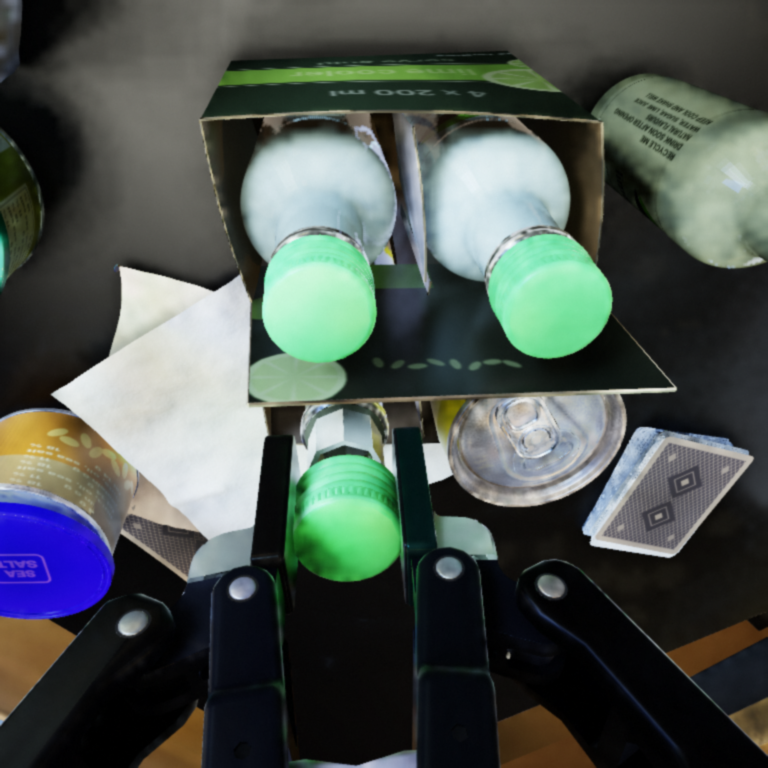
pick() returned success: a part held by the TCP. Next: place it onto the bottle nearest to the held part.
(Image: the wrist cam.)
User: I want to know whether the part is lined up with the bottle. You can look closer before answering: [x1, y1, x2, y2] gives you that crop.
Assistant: [240, 350, 460, 570]
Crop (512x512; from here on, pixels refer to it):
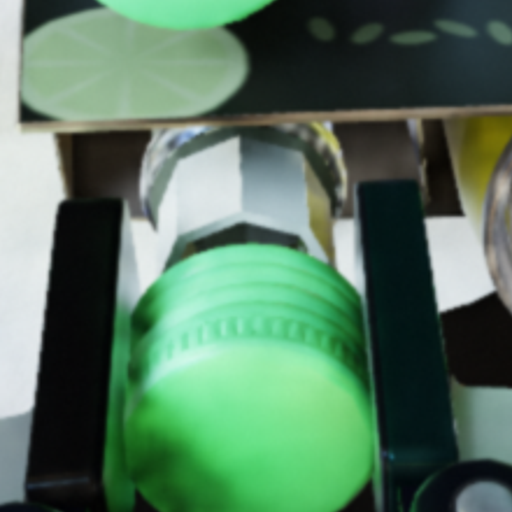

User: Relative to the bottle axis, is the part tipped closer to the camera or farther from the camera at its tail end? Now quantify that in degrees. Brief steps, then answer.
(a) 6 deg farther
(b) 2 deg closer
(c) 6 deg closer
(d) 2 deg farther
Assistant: If it were straight, the part would be seen about 44° from end-on
It's seen about 38° from end-on
Its tail end leans 44 - 38 = 6° closer to the camera, so its leading end points farther from the camera
Final answer: c

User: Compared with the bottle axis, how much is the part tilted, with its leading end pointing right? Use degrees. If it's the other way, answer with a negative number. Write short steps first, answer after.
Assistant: Leading end at [250, 336]
10 mm back along its center line: [251, 399]
If it were straight, that would be at [252, 406]
The difference has a component of 0.9 px left
At about 10.12 px/mm, that's 0.9 / 10.12 = 0.1 mm
Its tail end leans asin(0.1 / 10) = 1° that way, so its leading end points right
Final answer: 1

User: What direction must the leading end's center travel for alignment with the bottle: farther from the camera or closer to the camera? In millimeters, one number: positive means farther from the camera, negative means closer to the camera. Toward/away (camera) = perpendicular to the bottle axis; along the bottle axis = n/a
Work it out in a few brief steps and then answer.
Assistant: Leading end at [250, 336], bottle at [247, 280]
Gap along the axis ≈ 13.3 mm
Pushed straight on, it lands at [247, 253]
Its miss has a component of 27.4 px closer to the camera
Scale that way ≈ 6.73 px/mm
Offset = 27.4 / 6.73 = 4.1 mm
Final answer: 4.1
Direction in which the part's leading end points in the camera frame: [-0.06, -0.48, 0.88]
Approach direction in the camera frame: [-0.07, -0.56, 0.83]
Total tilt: 5 deg
